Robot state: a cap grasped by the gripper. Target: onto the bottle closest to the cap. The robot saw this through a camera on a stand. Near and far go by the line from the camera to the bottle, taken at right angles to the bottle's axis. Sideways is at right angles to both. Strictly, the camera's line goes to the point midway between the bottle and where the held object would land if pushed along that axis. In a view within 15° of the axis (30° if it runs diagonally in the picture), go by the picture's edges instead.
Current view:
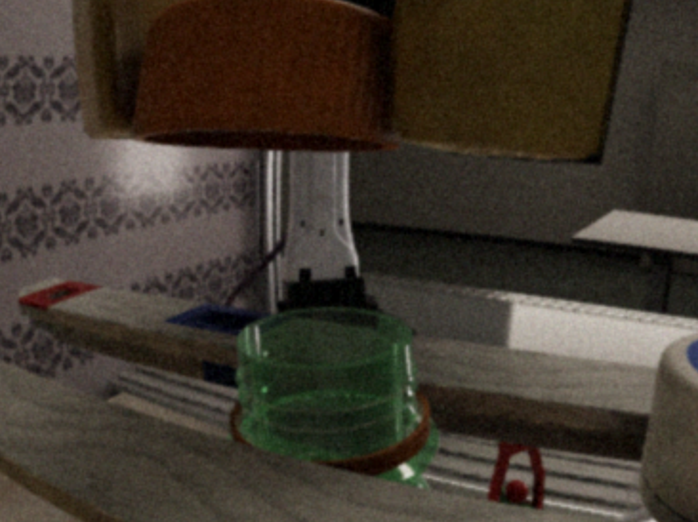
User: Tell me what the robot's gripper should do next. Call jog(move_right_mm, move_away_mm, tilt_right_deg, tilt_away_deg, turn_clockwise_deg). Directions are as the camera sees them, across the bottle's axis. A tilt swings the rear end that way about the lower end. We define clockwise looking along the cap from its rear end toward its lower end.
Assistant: jog(7.1, 11.3, -3, -5, 0)
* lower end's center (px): [265, 142]
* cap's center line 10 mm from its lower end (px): [276, 52]
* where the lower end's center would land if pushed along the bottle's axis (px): [272, 367]
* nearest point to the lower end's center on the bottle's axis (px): [324, 140]
